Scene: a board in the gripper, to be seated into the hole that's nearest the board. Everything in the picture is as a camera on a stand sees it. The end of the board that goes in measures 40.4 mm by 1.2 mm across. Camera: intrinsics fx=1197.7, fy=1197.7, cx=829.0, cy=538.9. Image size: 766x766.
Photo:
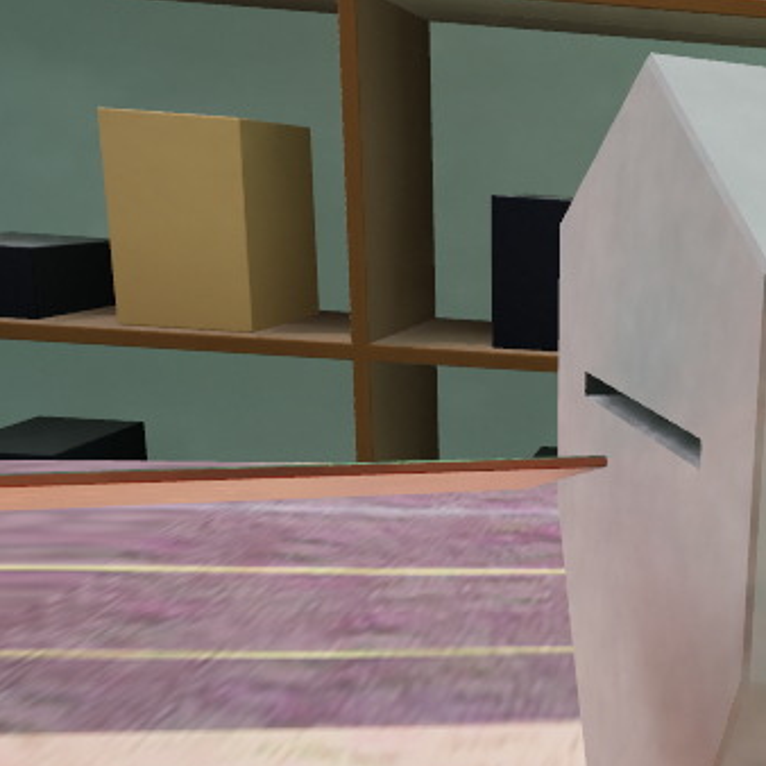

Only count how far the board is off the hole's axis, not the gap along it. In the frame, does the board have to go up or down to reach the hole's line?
It has to go up in the frame.
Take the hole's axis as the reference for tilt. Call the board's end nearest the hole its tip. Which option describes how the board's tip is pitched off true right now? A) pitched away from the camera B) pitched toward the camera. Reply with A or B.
B
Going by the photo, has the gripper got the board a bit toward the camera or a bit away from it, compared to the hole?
A bit toward the camera, 2.0 mm.
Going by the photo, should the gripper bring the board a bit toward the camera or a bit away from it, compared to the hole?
A bit away from the camera, 2.0 mm.
